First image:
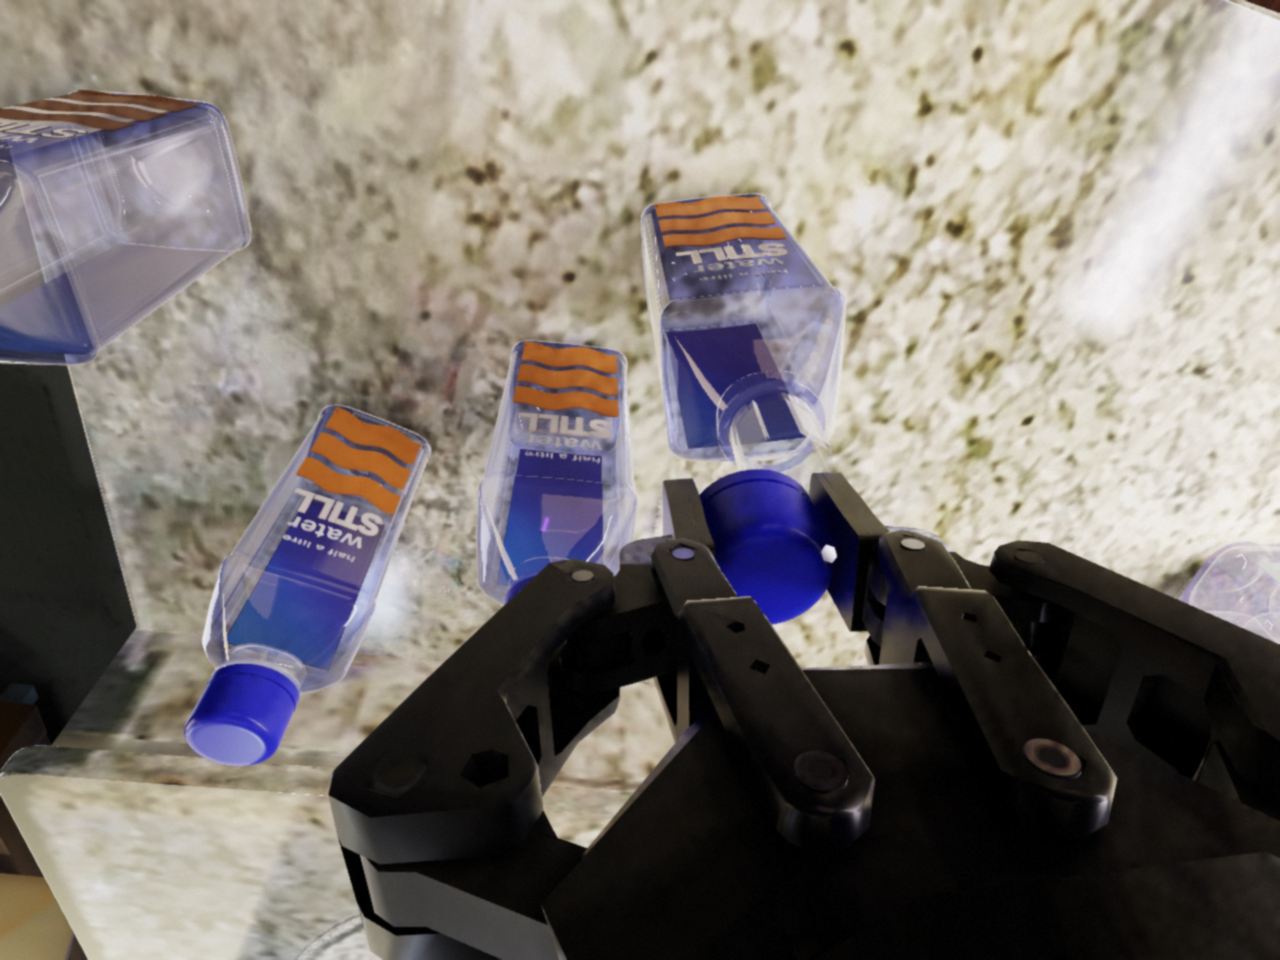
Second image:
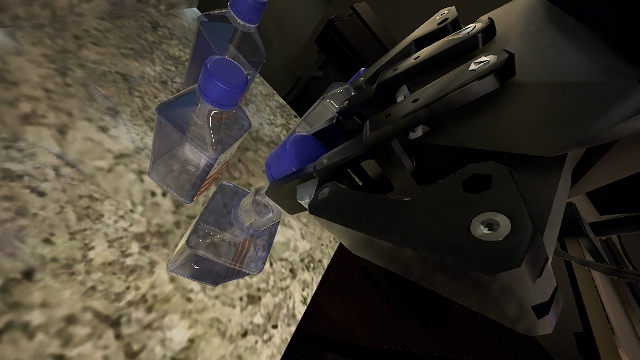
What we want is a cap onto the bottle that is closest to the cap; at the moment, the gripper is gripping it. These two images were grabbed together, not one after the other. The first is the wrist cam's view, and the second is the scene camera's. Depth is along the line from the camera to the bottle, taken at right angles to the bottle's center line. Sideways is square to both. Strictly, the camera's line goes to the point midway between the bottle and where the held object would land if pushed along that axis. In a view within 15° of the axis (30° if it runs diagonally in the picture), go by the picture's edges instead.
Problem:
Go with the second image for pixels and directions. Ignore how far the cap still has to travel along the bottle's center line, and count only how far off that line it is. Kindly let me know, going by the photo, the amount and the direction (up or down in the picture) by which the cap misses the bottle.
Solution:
Up, 7 mm
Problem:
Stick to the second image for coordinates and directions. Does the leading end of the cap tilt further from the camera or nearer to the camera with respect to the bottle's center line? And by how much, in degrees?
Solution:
Nearer, 1°
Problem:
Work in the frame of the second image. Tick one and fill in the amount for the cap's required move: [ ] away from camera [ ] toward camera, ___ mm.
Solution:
Toward camera, 12 mm
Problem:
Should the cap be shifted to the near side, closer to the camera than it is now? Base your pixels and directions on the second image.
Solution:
Yes
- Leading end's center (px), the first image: (750, 522)
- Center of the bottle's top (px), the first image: (787, 469)
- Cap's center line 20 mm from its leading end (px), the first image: (765, 575)
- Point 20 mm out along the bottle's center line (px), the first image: (805, 515)
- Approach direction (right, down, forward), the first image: [-0.05, -0.58, 0.81]
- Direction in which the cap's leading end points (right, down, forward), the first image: [-0.04, -0.55, 0.83]
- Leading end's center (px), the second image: (289, 172)
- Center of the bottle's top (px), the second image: (269, 203)
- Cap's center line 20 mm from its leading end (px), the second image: (309, 157)
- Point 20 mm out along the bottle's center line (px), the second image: (284, 191)
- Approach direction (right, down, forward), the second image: [-0.58, 0.40, 0.71]
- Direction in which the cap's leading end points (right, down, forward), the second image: [-0.61, 0.39, 0.69]
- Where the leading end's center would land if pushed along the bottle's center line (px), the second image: (275, 185)
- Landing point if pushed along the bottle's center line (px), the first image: (737, 477)
